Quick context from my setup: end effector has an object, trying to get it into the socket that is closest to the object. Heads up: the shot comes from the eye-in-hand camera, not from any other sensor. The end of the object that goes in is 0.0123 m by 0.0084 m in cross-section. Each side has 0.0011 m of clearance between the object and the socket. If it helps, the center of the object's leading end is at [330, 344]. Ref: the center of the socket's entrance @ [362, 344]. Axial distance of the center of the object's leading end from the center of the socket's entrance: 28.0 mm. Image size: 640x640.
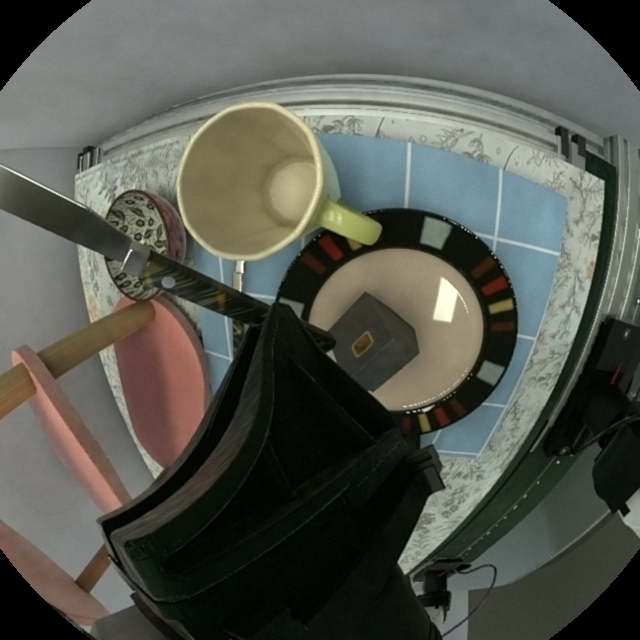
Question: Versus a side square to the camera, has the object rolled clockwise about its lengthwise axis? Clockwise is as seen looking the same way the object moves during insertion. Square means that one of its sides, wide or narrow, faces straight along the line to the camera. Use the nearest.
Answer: Yes
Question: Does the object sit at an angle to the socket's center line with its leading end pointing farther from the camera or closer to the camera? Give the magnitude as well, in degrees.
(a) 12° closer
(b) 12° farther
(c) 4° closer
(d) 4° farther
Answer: b
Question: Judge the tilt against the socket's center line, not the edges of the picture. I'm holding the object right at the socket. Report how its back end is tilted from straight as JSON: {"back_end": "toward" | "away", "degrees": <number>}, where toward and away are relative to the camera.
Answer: {"back_end": "toward", "degrees": 12}
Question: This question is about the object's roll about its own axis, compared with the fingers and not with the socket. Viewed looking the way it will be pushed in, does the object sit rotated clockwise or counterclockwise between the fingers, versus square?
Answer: counterclockwise
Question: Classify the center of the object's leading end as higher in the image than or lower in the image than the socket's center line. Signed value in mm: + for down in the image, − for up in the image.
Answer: 8.7
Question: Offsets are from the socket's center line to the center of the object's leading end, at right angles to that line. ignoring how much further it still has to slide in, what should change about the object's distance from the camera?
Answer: make it farther
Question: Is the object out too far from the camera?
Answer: No
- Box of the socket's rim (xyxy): [353, 332, 372, 356]
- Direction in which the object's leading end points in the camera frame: [0.62, 0.31, 0.72]
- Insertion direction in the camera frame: [0.75, 0.36, 0.55]
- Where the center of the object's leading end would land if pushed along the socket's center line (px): [360, 357]
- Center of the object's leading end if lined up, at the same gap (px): [333, 330]
